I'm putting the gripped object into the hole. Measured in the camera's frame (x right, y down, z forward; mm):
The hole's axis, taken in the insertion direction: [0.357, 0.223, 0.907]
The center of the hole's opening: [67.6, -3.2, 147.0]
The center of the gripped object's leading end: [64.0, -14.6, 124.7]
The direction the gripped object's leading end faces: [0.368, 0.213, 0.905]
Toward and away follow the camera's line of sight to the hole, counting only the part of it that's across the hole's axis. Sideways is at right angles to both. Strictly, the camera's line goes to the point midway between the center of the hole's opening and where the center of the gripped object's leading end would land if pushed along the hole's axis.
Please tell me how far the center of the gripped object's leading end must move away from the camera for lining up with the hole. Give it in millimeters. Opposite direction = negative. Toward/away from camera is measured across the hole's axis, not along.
-7.2
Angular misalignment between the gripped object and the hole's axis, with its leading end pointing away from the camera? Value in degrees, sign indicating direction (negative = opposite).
0.7
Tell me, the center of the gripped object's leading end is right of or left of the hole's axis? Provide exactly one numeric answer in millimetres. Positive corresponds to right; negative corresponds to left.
3.1
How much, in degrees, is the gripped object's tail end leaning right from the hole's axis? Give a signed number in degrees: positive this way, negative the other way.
-0.4
